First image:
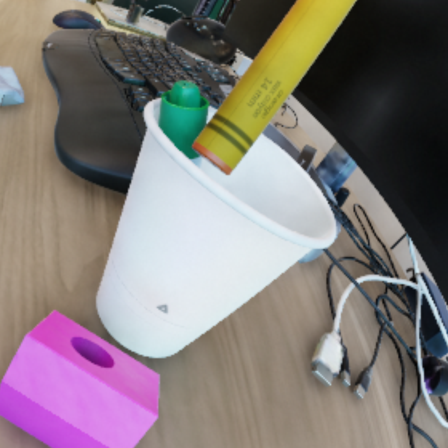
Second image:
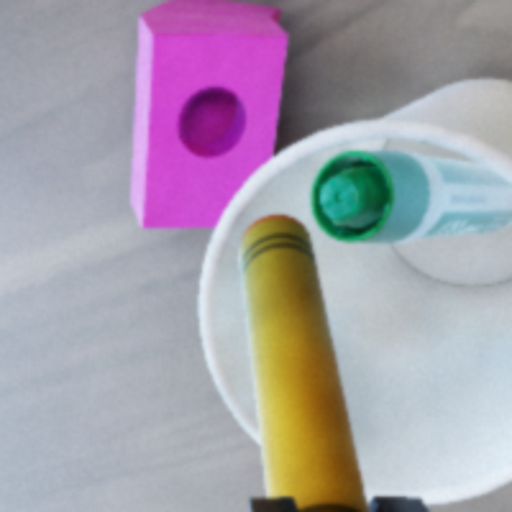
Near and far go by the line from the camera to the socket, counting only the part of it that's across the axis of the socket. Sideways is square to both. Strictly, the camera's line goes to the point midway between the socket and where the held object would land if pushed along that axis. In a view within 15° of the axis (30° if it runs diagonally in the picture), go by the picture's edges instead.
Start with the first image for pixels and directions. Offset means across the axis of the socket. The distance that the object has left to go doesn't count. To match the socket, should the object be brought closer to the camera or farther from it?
Farther
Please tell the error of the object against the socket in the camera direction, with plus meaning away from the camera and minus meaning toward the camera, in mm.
-3 mm
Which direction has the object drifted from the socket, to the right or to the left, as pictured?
It has drifted to the right.
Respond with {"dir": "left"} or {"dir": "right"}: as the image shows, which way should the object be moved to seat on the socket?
{"dir": "left"}
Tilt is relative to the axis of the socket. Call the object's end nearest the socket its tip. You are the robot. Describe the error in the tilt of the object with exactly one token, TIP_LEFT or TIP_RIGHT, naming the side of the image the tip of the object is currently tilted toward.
TIP_LEFT
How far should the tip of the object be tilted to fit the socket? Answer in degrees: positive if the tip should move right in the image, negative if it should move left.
+7°
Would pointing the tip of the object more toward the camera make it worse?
No
